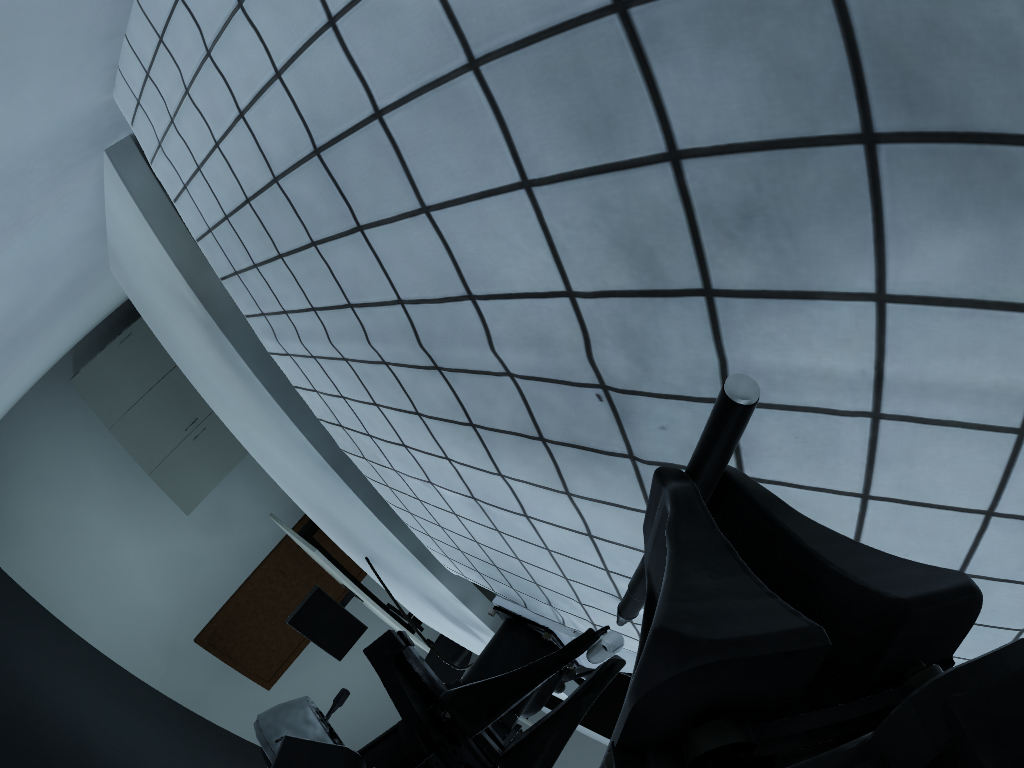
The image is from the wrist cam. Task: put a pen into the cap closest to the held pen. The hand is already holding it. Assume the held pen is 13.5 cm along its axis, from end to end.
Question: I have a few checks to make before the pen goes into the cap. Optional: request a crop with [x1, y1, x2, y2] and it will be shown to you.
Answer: [570, 570, 680, 680]
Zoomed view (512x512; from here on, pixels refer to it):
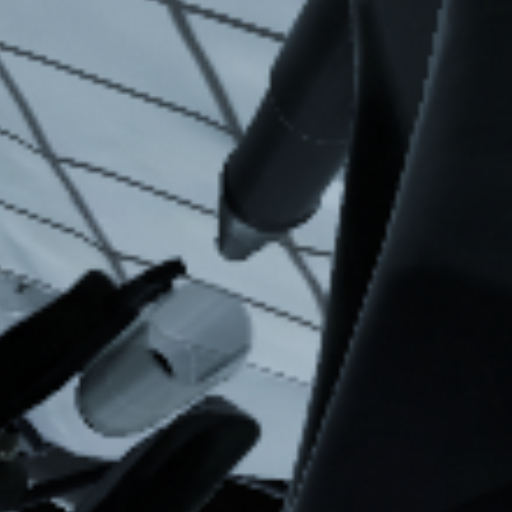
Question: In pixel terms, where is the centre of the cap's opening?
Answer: (199, 334)
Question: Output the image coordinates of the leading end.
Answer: (235, 244)
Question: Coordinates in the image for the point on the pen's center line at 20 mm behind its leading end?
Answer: (283, 165)
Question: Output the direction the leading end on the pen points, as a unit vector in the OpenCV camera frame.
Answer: [-0.01, 0.71, 0.70]
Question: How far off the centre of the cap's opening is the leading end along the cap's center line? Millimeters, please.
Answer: Unclear from nearly end-on: about 0 to 7 mm. A look from the side would help.
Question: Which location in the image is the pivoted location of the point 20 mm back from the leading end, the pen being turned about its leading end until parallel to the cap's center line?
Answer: (288, 195)
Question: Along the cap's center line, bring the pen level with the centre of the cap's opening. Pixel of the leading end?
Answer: (225, 253)
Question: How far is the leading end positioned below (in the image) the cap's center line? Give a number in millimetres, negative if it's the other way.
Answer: -7.3
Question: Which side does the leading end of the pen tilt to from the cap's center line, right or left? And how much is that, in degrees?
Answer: 0.5 deg right
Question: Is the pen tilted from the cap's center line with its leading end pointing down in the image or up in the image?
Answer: down
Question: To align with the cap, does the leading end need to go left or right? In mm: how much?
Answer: 2.8 mm left
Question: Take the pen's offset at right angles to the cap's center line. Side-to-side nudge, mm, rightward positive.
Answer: -2.8 mm
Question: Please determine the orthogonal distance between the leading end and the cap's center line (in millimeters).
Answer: 7.8
